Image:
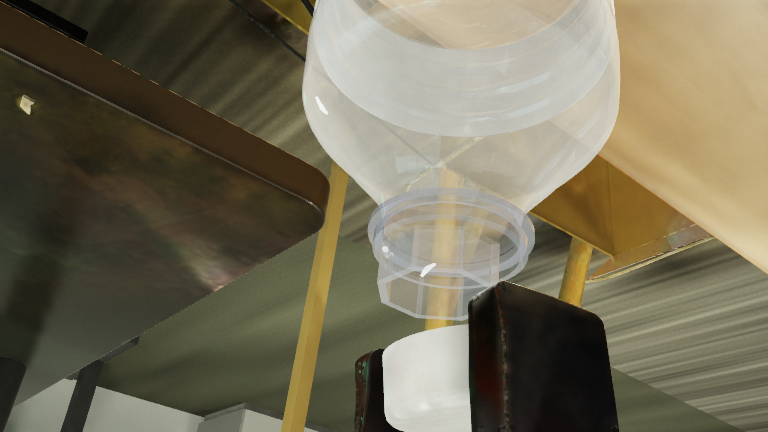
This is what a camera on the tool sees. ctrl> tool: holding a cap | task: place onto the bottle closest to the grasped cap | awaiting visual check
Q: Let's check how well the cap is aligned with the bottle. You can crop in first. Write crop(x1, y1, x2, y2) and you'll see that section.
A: crop(360, 142, 650, 432)
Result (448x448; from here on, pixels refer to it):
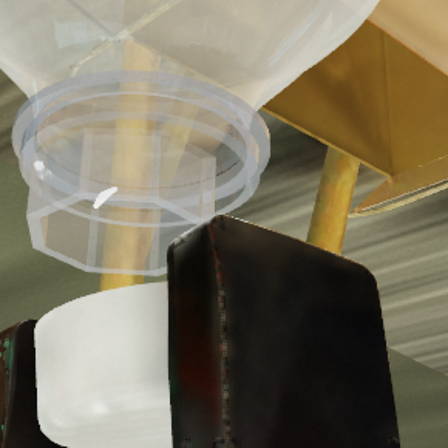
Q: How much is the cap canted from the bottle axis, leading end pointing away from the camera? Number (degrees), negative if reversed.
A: -4
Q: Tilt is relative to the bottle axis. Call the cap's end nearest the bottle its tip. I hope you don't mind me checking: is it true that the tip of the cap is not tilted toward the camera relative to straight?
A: No
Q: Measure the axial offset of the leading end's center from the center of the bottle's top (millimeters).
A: 9 mm
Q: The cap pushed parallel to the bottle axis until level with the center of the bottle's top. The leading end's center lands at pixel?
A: (160, 246)
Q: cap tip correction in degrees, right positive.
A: 10
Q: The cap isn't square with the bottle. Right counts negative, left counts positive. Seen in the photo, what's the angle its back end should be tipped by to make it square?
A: 10°
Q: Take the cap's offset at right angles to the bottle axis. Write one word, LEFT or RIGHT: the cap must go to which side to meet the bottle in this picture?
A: LEFT
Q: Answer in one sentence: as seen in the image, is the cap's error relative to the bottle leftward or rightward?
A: Its error is rightward.
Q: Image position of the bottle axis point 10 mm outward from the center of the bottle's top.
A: (115, 322)
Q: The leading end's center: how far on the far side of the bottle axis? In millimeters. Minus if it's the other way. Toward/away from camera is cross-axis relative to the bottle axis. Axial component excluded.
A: 2
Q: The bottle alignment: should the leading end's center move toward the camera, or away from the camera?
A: Toward
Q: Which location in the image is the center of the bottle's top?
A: (120, 237)
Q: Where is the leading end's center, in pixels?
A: (157, 321)
